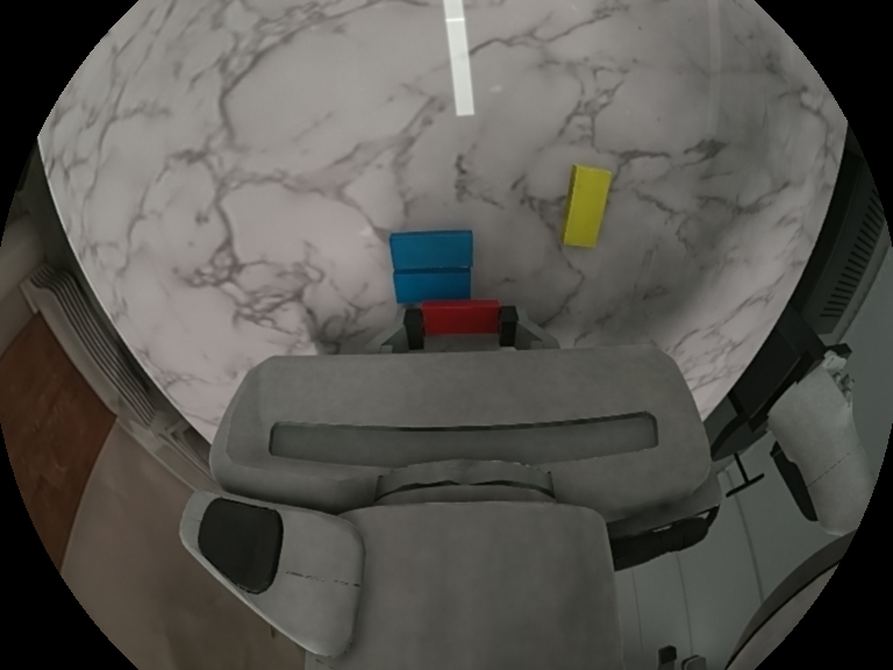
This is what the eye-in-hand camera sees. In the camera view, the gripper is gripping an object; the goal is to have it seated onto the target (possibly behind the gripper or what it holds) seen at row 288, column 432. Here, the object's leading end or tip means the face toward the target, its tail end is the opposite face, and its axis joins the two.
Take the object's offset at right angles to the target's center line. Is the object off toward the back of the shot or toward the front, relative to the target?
Toward the back
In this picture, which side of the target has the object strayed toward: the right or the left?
It has strayed toward the right.
